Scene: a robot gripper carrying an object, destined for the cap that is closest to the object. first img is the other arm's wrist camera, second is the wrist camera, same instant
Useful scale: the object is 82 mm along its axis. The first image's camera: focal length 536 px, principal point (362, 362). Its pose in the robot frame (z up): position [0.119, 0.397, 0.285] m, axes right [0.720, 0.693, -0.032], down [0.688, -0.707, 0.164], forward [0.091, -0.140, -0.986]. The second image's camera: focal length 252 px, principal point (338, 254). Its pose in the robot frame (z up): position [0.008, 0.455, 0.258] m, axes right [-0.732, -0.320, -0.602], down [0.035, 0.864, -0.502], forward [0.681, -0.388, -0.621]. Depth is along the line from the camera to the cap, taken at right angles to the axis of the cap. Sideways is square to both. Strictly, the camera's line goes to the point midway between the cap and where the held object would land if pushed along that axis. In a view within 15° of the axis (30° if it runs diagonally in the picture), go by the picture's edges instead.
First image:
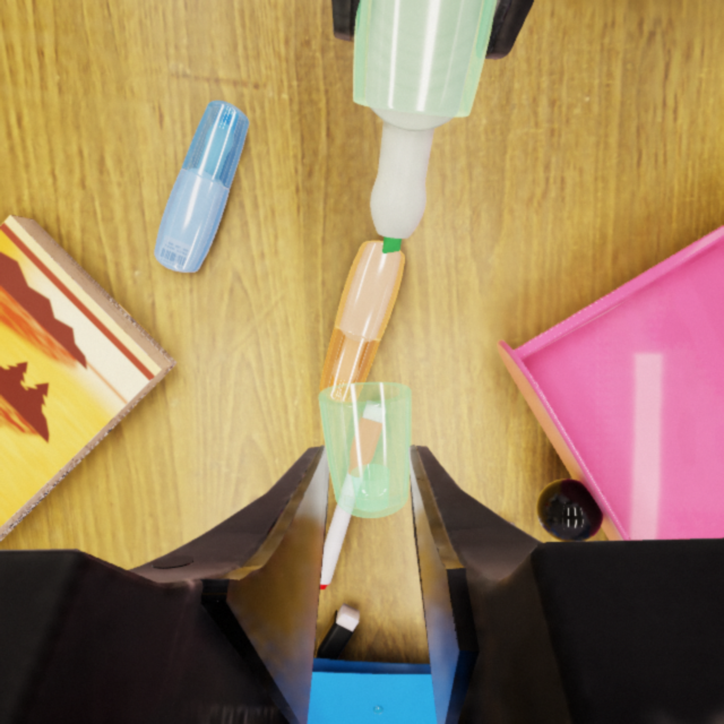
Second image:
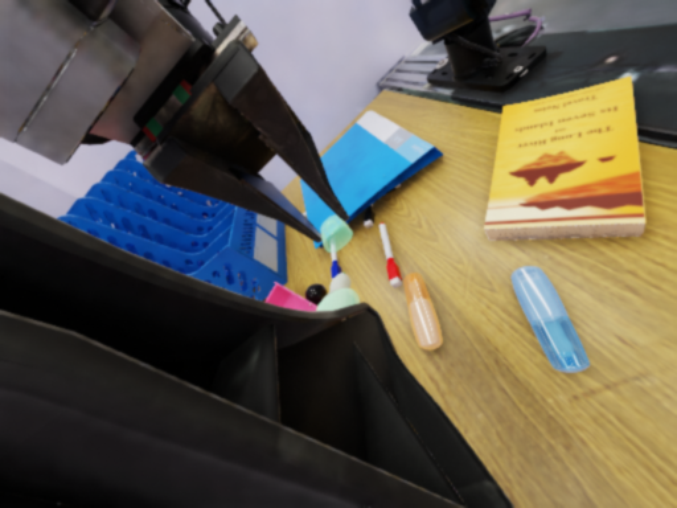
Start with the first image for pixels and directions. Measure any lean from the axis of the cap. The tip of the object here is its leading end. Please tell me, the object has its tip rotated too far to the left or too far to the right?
Too far to the left.
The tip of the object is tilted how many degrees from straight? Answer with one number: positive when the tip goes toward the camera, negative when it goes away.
-13°
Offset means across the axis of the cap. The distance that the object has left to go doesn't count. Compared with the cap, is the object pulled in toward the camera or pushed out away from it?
Pushed out
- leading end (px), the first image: (390, 254)
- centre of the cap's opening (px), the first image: (364, 392)
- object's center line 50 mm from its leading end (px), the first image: (424, 16)
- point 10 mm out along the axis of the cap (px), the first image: (362, 358)
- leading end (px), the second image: (342, 273)
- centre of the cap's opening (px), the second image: (338, 240)
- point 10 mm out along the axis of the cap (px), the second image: (340, 245)
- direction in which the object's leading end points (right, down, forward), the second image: [0.08, -0.41, 0.91]
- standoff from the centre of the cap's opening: 36.1 mm
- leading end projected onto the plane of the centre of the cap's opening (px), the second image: (332, 249)
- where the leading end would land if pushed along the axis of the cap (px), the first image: (396, 387)
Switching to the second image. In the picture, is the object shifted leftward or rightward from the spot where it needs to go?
It's shifted leftward.
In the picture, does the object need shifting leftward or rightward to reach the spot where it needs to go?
It needs shifting rightward.
